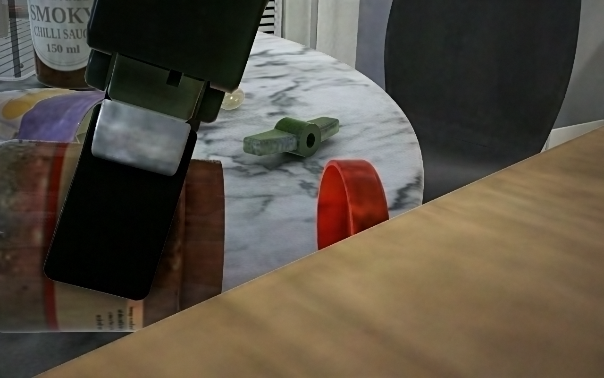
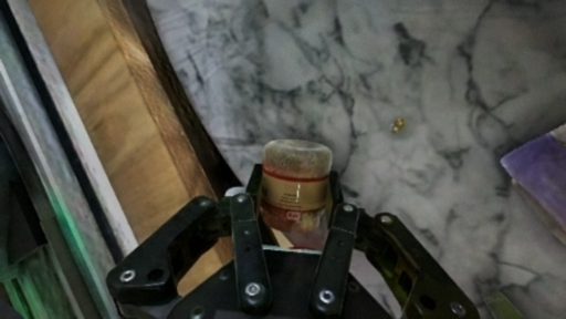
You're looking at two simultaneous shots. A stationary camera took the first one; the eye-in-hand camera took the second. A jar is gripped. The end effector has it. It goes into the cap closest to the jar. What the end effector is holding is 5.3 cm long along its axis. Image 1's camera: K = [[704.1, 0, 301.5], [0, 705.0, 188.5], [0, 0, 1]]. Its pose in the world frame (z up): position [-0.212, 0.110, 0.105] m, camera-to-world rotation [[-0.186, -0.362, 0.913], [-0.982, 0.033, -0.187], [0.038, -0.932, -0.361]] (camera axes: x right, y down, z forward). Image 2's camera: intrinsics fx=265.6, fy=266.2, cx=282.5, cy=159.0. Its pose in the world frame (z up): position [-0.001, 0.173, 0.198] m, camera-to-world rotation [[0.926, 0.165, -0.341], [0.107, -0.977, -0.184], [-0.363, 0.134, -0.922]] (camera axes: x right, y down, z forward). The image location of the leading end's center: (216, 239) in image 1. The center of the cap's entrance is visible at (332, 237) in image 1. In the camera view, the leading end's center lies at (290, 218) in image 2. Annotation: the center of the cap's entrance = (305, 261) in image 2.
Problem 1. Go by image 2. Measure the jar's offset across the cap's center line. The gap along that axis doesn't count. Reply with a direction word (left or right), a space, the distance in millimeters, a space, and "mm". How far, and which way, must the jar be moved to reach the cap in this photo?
right 14.0 mm

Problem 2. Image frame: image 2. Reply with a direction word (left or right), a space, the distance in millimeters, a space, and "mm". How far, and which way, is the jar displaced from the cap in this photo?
left 14.0 mm

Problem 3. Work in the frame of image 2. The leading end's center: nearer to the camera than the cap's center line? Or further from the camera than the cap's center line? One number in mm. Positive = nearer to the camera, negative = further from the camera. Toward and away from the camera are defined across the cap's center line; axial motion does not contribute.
3.2

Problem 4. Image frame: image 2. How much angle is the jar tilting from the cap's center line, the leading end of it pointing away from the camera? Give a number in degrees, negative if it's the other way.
3

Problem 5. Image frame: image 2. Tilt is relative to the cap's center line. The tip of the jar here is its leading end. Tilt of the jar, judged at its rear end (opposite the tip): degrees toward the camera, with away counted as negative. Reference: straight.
3°

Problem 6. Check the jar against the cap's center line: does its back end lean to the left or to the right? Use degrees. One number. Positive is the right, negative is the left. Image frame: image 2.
0
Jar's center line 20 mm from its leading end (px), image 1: (134, 238)
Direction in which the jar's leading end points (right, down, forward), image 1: [0.98, 0.03, 0.20]
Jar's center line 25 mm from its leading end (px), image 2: (294, 185)
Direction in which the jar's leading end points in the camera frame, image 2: [-0.09, 0.96, 0.25]
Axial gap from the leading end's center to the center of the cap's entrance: 32.9 mm
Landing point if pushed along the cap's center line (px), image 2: (285, 261)
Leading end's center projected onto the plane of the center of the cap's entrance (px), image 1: (345, 234)
